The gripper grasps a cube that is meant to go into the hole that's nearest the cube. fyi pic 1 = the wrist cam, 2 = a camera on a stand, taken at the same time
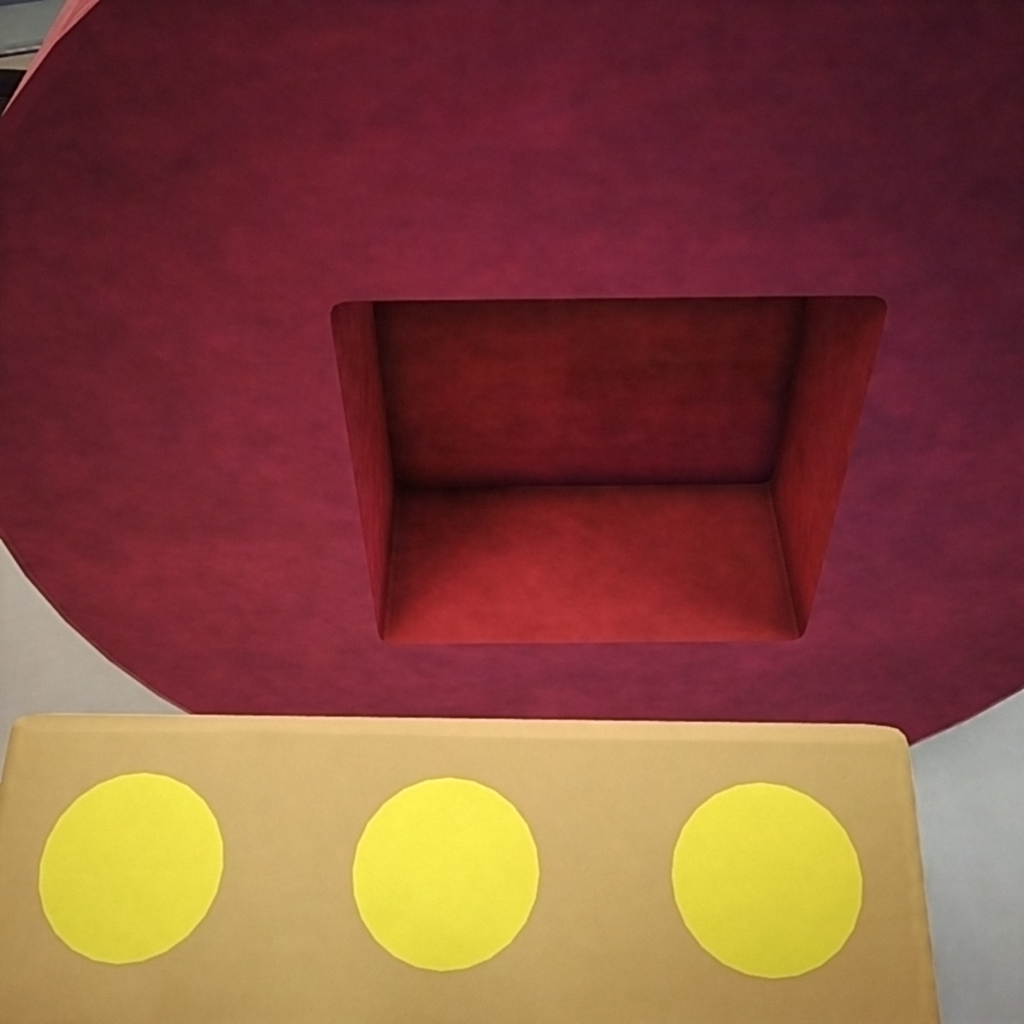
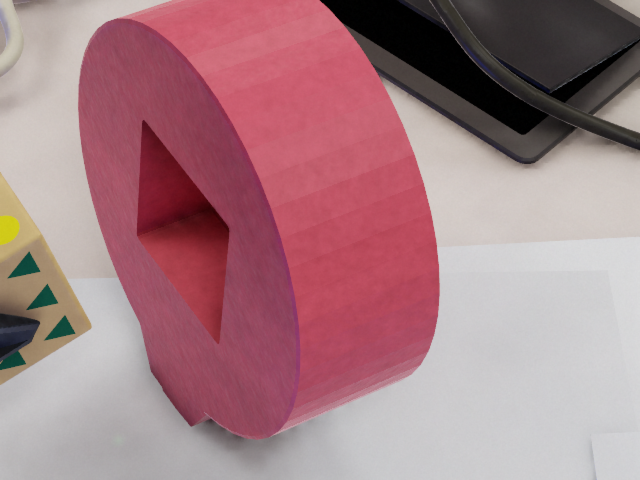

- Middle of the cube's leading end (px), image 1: [479, 798]
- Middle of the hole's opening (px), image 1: [598, 494]
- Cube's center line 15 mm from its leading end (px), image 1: [472, 989]
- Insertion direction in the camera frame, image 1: [0.00, -0.73, 0.69]
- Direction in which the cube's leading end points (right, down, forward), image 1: [0.02, -0.91, 0.40]
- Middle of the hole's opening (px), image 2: [180, 232]
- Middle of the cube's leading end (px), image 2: [31, 225]
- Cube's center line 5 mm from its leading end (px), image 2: [18, 233]
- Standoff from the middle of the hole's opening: 50.5 mm
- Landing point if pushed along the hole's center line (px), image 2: [164, 177]
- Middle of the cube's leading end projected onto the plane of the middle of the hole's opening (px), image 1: [488, 401]
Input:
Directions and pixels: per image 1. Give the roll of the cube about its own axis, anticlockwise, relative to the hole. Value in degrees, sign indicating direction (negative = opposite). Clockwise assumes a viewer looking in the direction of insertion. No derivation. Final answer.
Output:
1
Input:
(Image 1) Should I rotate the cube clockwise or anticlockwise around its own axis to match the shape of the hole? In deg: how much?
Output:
Clockwise, 1°
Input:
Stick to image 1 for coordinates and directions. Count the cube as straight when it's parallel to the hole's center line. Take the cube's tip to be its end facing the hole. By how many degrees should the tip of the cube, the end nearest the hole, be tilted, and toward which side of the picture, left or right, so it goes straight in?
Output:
2° to the left
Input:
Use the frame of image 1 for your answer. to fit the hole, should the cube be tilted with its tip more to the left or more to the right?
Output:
left
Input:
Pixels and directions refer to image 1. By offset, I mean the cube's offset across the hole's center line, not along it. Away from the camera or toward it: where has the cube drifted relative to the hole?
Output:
Toward it
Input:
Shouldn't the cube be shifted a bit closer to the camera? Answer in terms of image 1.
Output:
No
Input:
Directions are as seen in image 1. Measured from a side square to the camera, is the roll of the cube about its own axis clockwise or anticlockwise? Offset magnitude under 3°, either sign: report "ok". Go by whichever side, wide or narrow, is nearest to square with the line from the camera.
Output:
Anticlockwise
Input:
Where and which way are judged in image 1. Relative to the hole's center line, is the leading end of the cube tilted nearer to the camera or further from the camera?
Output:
Nearer
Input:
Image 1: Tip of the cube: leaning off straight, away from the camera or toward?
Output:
Toward
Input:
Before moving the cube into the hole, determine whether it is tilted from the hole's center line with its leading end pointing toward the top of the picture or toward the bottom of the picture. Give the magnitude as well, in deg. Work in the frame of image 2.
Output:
Up, 11°
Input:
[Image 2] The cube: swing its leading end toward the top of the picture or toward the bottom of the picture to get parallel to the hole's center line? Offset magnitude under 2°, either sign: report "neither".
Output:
Down
